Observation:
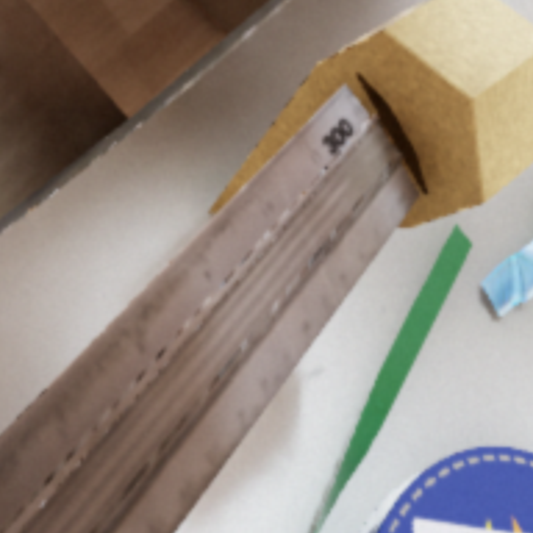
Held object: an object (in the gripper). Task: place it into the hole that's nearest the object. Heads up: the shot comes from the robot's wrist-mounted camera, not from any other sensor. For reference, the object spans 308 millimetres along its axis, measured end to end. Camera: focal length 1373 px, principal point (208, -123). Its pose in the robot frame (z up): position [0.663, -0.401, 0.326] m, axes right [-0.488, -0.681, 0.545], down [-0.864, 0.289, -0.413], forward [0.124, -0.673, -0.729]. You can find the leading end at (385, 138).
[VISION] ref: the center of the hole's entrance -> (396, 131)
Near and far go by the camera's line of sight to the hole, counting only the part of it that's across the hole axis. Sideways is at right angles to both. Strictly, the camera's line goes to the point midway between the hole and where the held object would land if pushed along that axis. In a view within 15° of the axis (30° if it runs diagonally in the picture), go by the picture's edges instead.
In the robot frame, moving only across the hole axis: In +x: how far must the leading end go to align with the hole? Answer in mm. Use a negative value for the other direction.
-0.3
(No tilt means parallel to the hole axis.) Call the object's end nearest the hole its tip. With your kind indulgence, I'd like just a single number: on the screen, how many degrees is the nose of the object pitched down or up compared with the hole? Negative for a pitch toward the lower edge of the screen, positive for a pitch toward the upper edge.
+8°
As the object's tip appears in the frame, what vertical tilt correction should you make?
Tip tilted down
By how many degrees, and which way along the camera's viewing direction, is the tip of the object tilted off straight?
15° away from the camera
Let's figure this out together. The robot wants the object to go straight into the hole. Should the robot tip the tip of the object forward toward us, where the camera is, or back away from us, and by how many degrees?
Forward toward us, 15 degrees.
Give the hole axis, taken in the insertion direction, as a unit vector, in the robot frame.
[0.00, -1.00, 0.00]
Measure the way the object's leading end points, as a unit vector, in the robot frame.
[0.10, -0.96, -0.27]
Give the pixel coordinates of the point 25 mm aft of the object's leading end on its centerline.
(346, 184)
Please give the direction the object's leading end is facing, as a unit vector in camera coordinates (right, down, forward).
[0.46, -0.25, 0.85]
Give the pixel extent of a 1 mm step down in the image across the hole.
4.3
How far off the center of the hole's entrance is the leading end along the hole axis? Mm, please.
4.7 mm
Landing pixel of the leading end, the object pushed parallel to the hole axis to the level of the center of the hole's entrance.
(396, 130)
